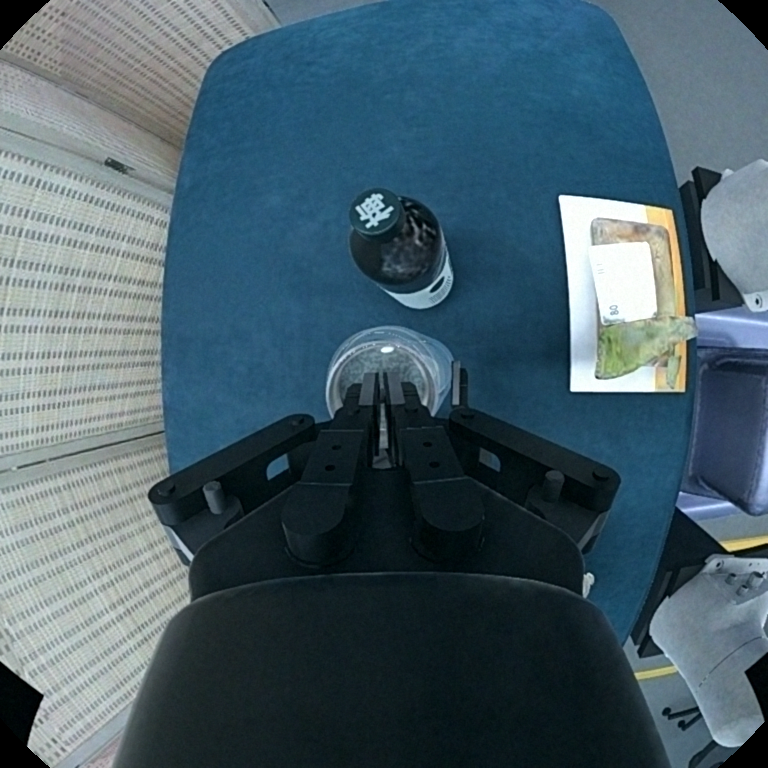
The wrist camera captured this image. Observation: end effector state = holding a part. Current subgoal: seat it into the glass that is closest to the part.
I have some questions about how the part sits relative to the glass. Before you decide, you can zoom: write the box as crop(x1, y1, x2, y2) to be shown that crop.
crop(300, 270, 490, 460)
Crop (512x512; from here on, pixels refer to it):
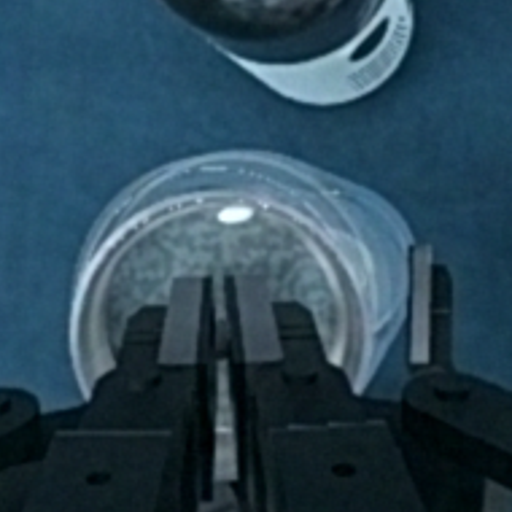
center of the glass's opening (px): [212, 310]
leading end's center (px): [220, 309]
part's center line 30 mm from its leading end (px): [221, 356]
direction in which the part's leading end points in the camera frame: [-0.01, -0.24, 0.97]
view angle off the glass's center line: 16°
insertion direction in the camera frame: [0.24, -0.08, 0.97]
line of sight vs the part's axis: 14°
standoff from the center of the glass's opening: 8.4 mm
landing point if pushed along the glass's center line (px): [231, 306]
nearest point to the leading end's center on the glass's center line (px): [201, 314]
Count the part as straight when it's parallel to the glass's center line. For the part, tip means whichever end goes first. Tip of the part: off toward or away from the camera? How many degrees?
Away, 11°
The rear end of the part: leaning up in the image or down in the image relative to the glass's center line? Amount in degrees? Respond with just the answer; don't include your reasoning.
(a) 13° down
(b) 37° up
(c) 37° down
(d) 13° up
a
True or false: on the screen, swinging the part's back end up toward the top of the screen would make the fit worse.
False
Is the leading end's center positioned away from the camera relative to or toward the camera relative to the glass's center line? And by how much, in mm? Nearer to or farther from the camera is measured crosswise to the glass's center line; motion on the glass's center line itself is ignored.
toward, 3.8 mm
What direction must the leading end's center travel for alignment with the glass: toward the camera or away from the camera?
away
